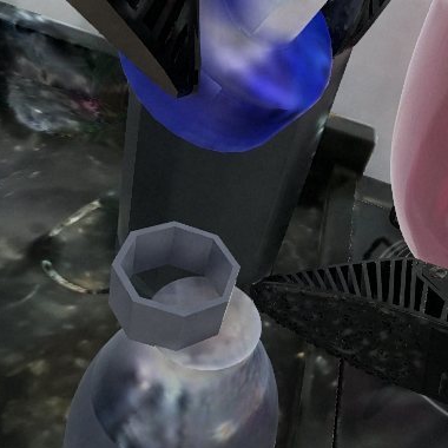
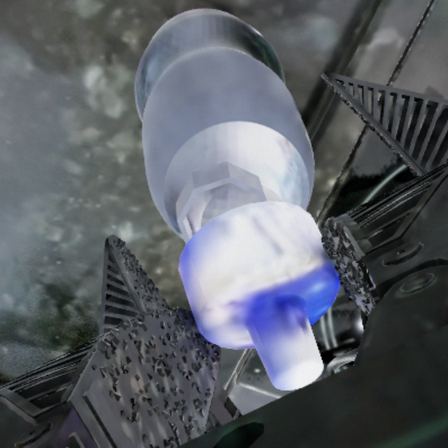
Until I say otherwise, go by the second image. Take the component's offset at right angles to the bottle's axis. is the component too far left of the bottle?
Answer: no
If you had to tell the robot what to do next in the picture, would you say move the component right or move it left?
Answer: I'd say move it left.
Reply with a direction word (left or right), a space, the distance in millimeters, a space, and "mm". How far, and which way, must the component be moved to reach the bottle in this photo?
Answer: left 3 mm
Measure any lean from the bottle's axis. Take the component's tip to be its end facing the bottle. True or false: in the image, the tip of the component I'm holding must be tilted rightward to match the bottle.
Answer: True
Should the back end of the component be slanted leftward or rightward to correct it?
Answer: It should be slanted leftward.
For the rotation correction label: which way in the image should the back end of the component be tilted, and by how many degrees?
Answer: Left, 7°
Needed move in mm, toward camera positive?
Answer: -9 mm
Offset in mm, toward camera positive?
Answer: 9 mm
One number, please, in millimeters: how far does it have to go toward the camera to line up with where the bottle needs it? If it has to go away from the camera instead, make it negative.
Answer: -9 mm
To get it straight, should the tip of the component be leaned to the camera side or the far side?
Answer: Lean it 29° to the far side.
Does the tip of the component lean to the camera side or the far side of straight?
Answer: It leans to the camera side, by 29°.
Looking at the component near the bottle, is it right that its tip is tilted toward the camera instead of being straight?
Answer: Yes
